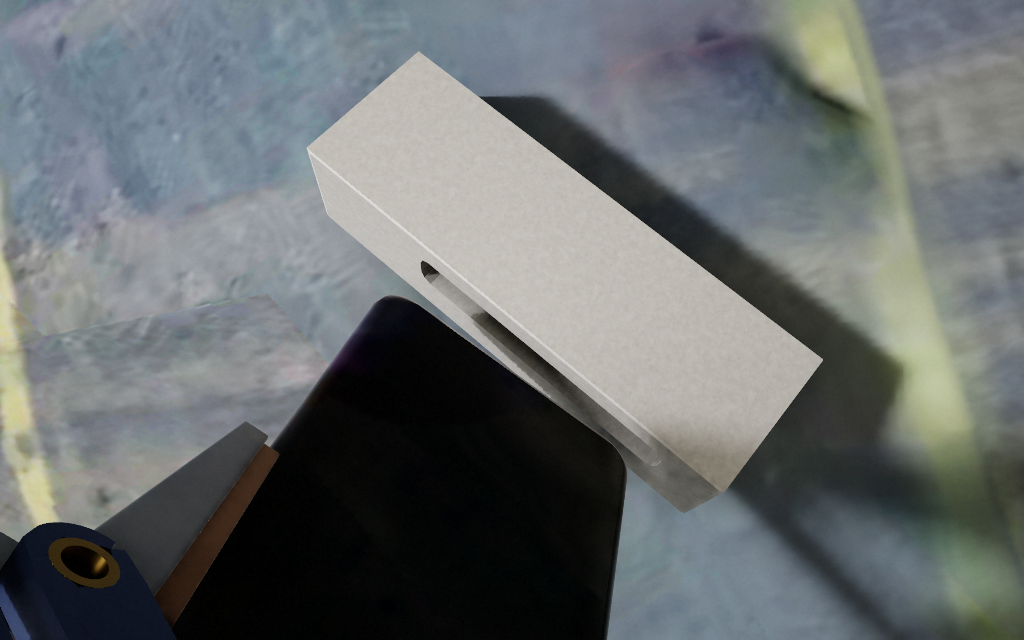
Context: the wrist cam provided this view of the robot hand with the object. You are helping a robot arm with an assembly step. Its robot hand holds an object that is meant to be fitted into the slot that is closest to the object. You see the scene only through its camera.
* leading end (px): [505, 380]
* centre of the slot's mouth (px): [535, 361]
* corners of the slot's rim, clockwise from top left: [419, 256], [664, 458], [652, 469], [421, 276]
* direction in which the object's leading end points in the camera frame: [0.20, -0.49, 0.85]
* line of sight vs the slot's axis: 73°
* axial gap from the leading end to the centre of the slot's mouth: 9 mm
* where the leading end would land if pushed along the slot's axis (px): [527, 356]
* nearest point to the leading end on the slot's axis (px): [513, 386]
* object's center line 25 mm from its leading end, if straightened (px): [440, 451]
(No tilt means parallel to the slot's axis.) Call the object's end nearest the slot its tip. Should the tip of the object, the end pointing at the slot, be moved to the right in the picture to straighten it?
Yes
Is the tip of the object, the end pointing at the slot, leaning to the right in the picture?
No
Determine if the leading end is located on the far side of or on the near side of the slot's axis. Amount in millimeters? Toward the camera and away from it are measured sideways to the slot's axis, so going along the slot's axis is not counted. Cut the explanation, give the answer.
1 mm to the far side
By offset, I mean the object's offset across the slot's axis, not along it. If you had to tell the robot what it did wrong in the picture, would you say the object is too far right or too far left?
I'd say it's too far left.
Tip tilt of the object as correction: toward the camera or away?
As correction, the tip should be tilted 41° toward the camera.
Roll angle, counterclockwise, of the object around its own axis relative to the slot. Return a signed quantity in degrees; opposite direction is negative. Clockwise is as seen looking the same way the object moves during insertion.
-14
